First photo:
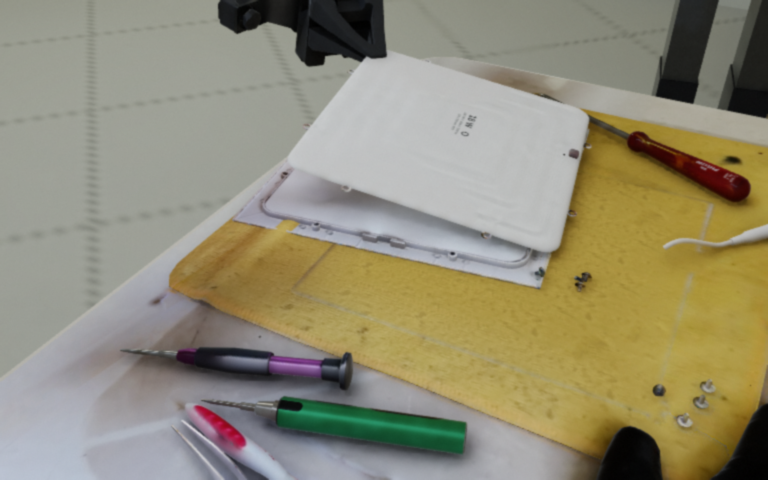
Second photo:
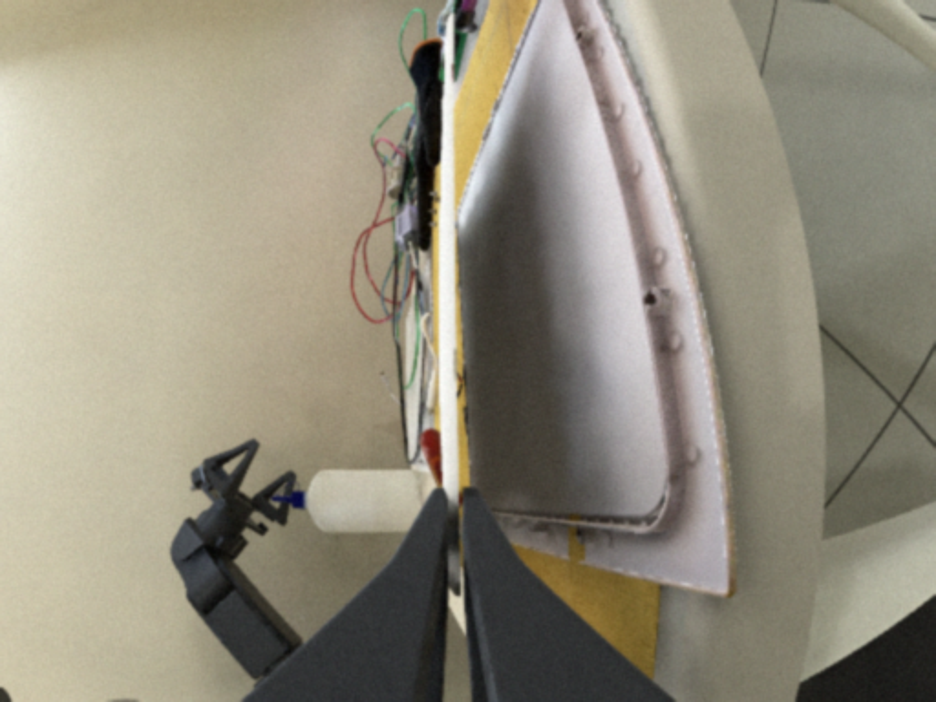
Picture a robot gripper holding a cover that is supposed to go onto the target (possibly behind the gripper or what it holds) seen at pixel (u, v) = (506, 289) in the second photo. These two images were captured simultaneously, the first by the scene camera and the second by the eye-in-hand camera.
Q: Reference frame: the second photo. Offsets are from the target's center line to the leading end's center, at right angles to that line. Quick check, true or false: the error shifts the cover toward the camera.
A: False
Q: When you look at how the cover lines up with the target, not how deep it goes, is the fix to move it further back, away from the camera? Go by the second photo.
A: No
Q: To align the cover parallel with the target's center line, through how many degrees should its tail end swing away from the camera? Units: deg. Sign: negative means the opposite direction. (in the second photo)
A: -10
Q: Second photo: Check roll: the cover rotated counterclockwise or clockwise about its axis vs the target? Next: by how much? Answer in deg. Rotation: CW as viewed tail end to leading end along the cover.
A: 1° counterclockwise
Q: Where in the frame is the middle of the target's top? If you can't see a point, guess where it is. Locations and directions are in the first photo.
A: (428, 166)
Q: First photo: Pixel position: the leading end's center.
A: (452, 137)
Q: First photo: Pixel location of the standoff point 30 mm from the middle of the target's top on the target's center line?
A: (429, 132)
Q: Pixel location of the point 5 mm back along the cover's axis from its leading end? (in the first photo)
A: (453, 132)
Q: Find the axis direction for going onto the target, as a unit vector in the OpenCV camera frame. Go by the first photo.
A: [0.00, 0.80, 0.60]
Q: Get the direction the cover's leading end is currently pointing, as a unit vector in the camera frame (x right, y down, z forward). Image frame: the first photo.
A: [-0.15, 0.73, 0.67]
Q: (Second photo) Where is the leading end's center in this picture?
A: (454, 329)
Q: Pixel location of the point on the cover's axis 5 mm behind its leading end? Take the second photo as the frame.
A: (442, 329)
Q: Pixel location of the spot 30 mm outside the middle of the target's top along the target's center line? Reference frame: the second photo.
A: (437, 286)
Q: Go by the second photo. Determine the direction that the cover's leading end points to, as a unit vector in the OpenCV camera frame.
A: [1.00, -0.01, 0.03]
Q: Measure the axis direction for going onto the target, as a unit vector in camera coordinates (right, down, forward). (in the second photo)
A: [0.98, 0.01, 0.21]
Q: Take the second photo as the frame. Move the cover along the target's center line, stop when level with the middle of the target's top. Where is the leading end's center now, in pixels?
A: (500, 330)
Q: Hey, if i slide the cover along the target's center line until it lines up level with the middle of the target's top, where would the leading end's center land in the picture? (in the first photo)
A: (450, 161)
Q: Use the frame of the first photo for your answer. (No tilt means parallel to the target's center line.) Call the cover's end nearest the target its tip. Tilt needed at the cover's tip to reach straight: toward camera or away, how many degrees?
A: Toward, 5°
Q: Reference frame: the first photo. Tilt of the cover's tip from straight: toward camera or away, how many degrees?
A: Away, 5°
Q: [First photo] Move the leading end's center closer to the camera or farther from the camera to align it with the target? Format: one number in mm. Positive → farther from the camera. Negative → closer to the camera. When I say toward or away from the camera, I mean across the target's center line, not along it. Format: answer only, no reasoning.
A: -9.7
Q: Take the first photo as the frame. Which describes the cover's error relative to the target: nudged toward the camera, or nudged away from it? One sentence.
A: It's nudged away from the camera.
